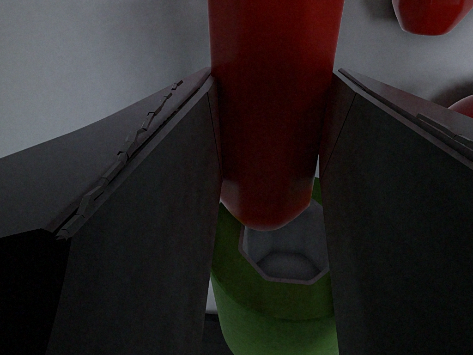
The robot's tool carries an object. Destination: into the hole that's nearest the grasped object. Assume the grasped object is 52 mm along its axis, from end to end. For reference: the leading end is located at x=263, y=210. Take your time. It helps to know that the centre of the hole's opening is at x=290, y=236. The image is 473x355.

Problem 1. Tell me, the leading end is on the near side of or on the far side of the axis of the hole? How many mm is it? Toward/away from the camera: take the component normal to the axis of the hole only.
far side, 5 mm
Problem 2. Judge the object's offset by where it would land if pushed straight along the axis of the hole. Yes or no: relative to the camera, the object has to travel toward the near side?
Yes
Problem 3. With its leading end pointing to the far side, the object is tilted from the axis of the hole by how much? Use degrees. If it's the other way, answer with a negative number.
-6
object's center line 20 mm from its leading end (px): x=268, y=129
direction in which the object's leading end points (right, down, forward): [0.01, 0.73, 0.68]
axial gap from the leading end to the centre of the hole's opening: 1 mm
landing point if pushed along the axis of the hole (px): x=263, y=212
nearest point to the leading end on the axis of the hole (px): x=290, y=234
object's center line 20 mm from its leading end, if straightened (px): x=263, y=137
